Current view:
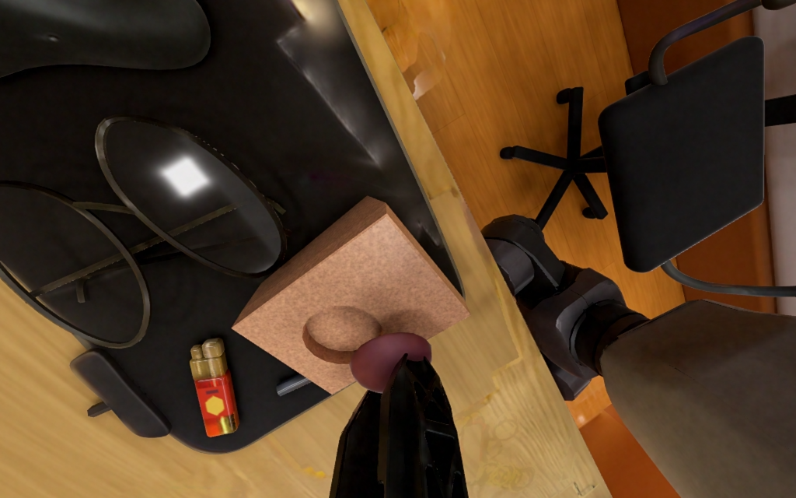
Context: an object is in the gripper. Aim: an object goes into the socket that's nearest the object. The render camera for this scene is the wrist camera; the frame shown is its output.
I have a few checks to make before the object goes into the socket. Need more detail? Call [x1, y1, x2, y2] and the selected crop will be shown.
[280, 150, 580, 450]
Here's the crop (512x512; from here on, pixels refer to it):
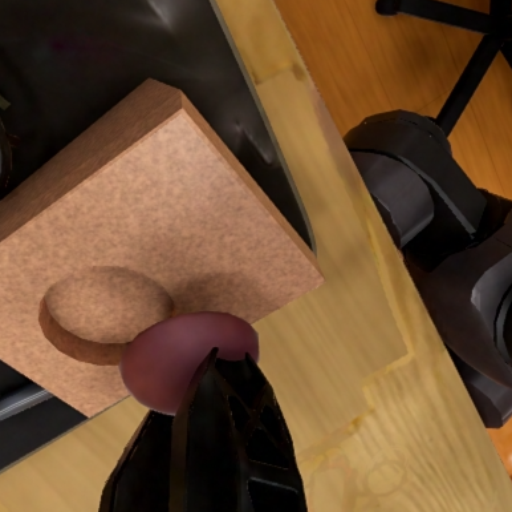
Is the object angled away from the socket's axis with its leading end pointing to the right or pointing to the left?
Left
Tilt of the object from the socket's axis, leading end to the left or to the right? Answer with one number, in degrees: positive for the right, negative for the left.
-9
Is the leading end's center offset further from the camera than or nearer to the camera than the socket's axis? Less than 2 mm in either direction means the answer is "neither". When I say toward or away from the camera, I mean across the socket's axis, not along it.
Nearer
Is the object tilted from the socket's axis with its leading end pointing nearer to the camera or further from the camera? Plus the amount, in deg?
12° nearer
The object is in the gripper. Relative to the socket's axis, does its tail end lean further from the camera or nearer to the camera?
Further
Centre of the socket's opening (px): (108, 319)
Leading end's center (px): (189, 348)
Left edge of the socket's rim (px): (37, 318)
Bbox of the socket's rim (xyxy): [38, 266, 176, 365]
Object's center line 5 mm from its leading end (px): (192, 364)
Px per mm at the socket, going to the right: 3.1
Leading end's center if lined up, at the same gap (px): (101, 372)
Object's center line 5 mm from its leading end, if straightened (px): (189, 362)
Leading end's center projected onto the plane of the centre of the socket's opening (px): (186, 297)
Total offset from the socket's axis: 27 mm
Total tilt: 15°
